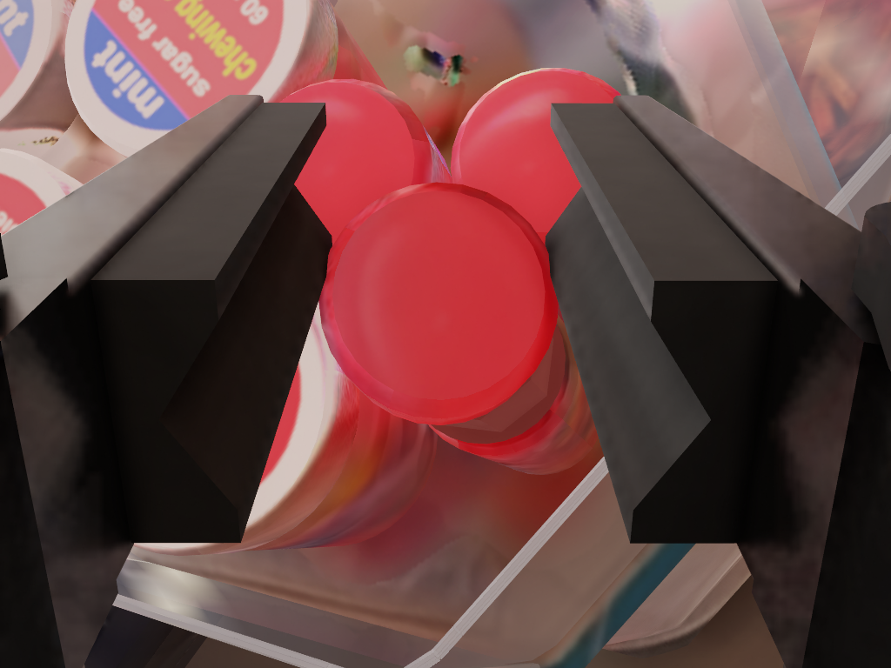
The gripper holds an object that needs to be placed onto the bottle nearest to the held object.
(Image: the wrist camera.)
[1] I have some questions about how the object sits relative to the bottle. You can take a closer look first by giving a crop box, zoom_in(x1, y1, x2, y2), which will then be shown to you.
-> zoom_in(310, 220, 640, 550)
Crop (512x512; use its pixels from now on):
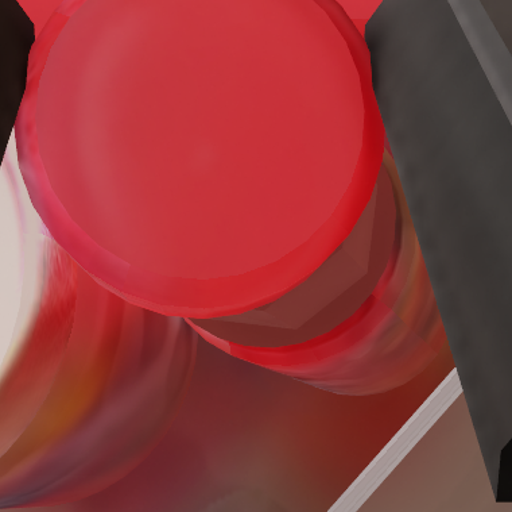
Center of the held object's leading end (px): [199, 154]
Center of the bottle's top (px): [231, 187]
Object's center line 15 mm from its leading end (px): [199, 124]
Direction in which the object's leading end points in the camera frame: [-0.01, 0.14, 0.99]
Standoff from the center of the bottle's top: 6.9 mm
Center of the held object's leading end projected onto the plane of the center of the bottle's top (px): [217, 170]
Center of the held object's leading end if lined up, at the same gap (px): [214, 172]
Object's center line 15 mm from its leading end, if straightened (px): [155, 115]

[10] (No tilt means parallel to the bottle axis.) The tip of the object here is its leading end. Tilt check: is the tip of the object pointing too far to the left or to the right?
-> left

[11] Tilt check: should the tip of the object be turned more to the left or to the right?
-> right

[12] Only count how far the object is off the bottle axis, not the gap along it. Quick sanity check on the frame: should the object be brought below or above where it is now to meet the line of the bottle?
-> Below

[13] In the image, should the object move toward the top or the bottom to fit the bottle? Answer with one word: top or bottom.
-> bottom

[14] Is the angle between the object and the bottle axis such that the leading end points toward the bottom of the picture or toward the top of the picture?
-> Up

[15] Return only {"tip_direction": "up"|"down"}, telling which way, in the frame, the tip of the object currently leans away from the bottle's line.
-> {"tip_direction": "up"}
